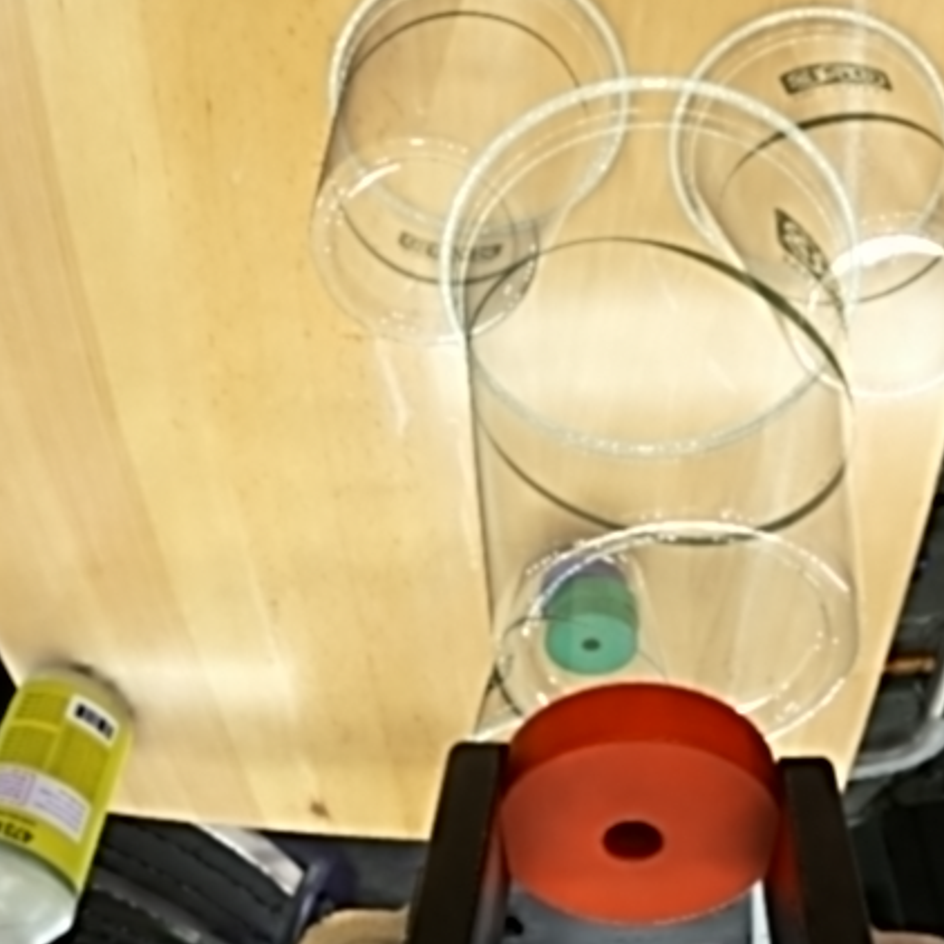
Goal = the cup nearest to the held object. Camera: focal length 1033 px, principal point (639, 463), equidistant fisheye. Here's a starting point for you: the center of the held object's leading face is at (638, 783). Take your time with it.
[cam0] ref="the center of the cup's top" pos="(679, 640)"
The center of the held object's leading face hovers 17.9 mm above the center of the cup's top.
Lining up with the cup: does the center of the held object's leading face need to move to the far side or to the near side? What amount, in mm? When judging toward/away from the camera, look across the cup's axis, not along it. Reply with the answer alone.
near side, 8.4 mm
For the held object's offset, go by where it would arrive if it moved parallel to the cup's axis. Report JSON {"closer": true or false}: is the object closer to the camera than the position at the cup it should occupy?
{"closer": false}
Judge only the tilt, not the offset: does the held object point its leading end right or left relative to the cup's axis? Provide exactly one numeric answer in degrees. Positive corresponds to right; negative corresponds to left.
1
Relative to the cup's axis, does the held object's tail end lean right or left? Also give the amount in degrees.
left, 1°
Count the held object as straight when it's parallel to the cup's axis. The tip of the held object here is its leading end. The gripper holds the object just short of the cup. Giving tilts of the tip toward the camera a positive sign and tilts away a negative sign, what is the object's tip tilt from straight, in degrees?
-9°
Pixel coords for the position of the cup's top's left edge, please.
(530, 647)
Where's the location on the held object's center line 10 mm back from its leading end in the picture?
(638, 840)
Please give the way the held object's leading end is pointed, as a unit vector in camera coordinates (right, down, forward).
[0.00, -0.48, 0.88]
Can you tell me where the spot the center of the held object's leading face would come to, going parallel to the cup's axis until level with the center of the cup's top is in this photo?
(634, 681)
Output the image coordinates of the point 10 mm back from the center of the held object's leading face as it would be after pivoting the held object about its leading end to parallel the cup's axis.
(640, 847)
